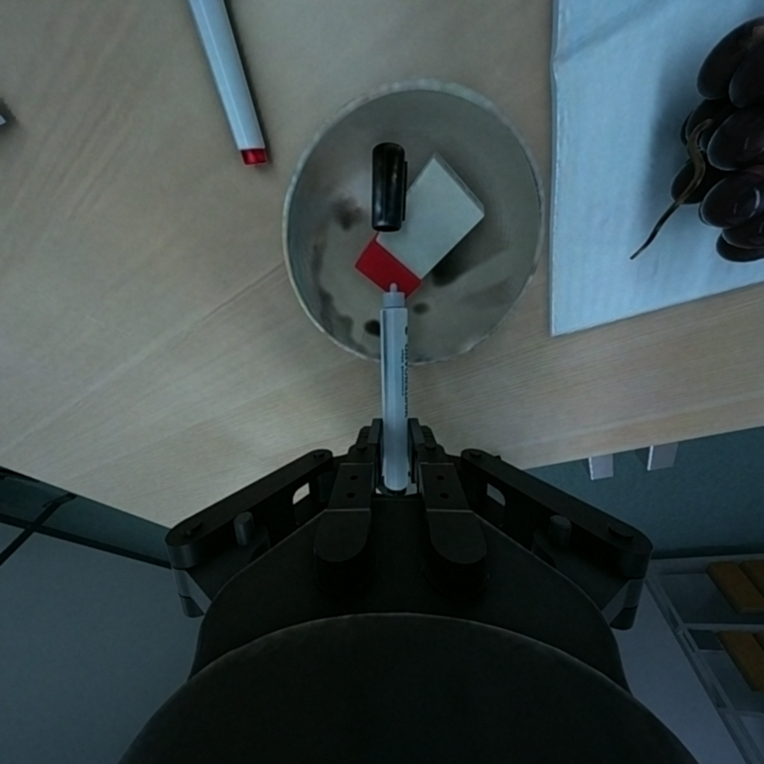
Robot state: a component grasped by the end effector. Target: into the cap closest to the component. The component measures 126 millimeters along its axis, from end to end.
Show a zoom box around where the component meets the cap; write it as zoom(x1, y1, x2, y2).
zoom(320, 180, 520, 380)
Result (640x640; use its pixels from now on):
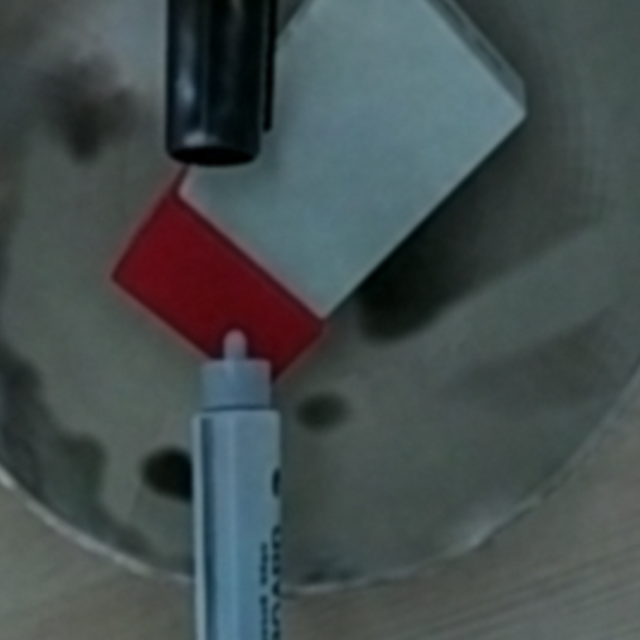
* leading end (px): (234, 330)
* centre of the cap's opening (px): (213, 157)
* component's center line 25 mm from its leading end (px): (237, 484)
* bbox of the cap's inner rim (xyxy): [172, 147, 254, 166]
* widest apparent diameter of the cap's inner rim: 82 px
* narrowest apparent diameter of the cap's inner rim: 19 px
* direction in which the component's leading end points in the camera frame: [-0.02, -0.98, -0.22]
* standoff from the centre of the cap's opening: 24.8 mm
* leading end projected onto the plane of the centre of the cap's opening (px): (241, 160)

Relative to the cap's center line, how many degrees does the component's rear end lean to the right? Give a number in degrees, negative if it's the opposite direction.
3

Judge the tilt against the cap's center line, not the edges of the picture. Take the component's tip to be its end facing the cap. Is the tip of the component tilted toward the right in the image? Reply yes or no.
no

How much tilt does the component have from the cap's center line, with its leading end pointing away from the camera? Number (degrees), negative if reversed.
7

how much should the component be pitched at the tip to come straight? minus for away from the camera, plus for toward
+7°
